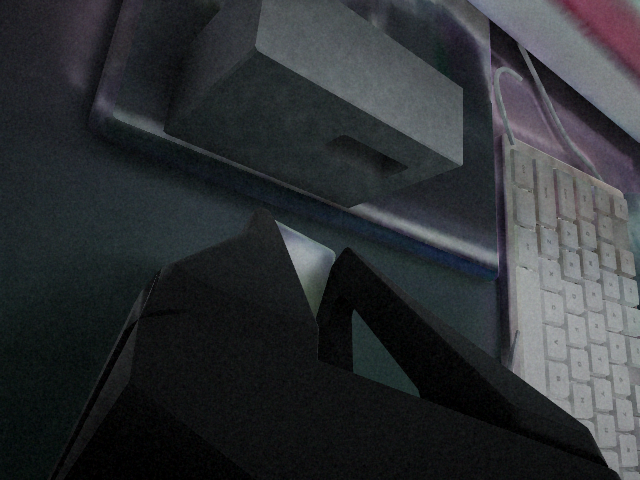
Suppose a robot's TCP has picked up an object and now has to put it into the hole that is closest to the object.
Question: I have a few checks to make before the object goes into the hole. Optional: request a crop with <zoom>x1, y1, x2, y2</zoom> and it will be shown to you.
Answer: <zoom>90, 0, 450, 360</zoom>
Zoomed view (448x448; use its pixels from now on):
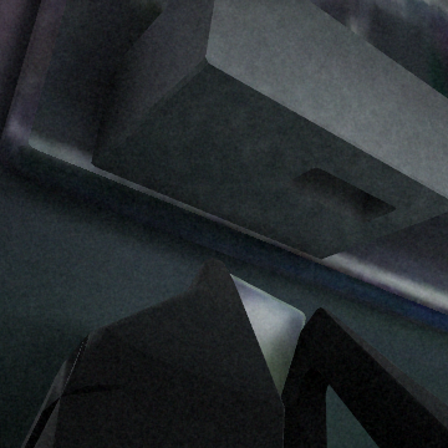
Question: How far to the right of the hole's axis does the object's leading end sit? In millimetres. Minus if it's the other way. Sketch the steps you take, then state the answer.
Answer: Leading end at (255, 293), hole at (341, 197)
Gap along the axis ≈ 31.5 mm
Pushed straight in, it lands at (269, 170)
Its miss has a component of 74.4 px left
Scale that way ≈ 4.05 px/mm
Offset = 74.4 / 4.05 = 18.4 mm
Answer: -18.4
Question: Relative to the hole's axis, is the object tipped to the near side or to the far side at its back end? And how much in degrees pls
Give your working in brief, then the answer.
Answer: Leading end at (255, 293)
10 mm back along its center line: (241, 334)
If it were straight, that would be at (250, 336)
The difference has a component of 0.4 px to the near side
At about 1.26 px/mm, that's 0.4 / 1.26 = 0.3 mm
Its back end leans asin(0.3 / 10) = 2° that way, so its leading end points to the far side
Answer: near side, 2°
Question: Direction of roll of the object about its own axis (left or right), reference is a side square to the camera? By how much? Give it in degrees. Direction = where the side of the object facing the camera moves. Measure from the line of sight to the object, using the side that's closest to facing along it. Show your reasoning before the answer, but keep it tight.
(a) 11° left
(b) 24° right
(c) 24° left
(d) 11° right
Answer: Across its leading end, its midline runs from (208, 269) to (298, 316)
Square to the camera, that would run from (203, 276) to (306, 311)
So it's rolled about 24° right
Answer: b
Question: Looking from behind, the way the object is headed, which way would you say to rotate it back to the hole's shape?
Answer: Clockwise.
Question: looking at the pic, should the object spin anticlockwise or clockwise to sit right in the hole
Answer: clockwise
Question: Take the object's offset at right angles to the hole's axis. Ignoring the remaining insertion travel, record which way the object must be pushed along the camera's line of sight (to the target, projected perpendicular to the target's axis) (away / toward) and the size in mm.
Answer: Away, 10.1 mm
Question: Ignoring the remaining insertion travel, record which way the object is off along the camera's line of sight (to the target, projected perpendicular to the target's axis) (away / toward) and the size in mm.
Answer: Toward, 10.1 mm
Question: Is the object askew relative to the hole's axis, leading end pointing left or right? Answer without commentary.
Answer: right
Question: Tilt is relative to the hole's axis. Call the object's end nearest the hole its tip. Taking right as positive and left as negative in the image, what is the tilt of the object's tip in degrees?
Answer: 12°
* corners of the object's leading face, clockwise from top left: (200, 273), (217, 265), (309, 313), (288, 318)
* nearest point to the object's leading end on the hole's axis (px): (333, 314)
